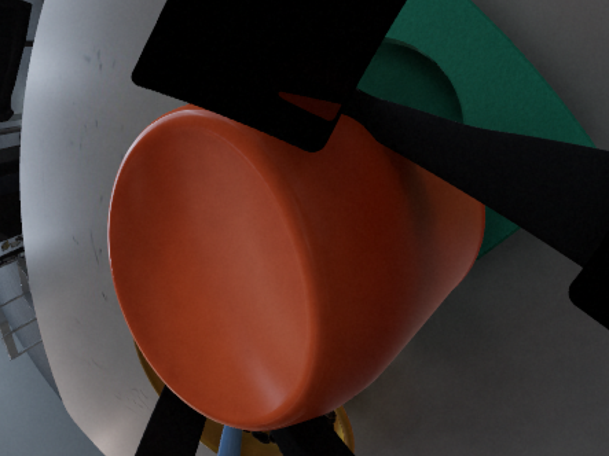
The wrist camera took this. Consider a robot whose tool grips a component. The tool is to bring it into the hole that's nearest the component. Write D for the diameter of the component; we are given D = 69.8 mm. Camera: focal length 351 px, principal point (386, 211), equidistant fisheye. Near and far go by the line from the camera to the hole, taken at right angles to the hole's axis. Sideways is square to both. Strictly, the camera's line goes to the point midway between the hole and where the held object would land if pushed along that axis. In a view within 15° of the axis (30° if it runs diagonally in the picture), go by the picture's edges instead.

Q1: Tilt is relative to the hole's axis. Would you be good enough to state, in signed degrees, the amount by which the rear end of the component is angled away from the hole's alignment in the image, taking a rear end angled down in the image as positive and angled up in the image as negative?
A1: -10°
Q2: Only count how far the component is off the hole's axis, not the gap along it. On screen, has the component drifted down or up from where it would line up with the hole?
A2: Down
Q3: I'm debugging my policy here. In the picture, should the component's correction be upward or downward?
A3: Upward
